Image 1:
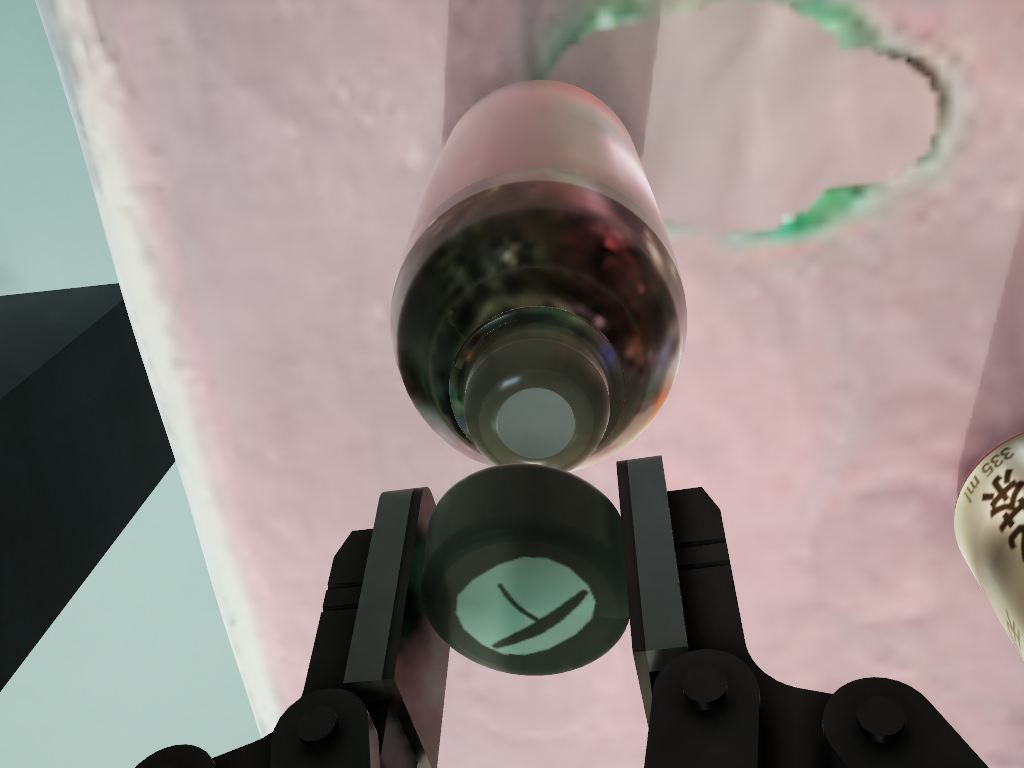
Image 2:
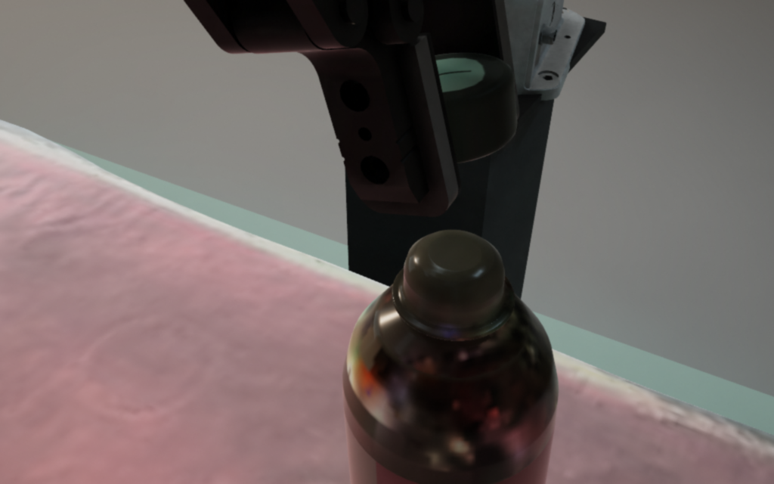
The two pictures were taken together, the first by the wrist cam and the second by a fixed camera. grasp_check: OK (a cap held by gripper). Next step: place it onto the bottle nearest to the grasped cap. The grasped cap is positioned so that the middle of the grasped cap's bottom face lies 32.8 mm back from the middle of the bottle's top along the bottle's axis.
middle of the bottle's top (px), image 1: (535, 423)
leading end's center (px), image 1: (528, 536)
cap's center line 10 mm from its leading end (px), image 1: (525, 582)
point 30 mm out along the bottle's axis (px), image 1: (528, 505)
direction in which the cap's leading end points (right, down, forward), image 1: [0.05, -0.53, 0.85]
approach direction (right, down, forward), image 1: [0.05, -0.38, 0.92]
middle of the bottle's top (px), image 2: (455, 252)
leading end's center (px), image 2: (451, 137)
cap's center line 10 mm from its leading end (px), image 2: (447, 96)
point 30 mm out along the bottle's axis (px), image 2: (463, 153)
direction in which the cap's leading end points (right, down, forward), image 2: [0.13, 0.82, 0.56]
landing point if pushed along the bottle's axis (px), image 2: (443, 246)
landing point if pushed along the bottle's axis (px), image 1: (535, 441)
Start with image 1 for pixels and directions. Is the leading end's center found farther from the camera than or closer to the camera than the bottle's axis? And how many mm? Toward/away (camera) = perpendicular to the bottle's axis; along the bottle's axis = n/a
4 mm farther
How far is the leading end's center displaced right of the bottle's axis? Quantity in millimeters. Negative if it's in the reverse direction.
0
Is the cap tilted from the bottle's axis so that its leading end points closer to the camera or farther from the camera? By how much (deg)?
10° closer
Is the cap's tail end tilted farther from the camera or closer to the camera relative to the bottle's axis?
farther
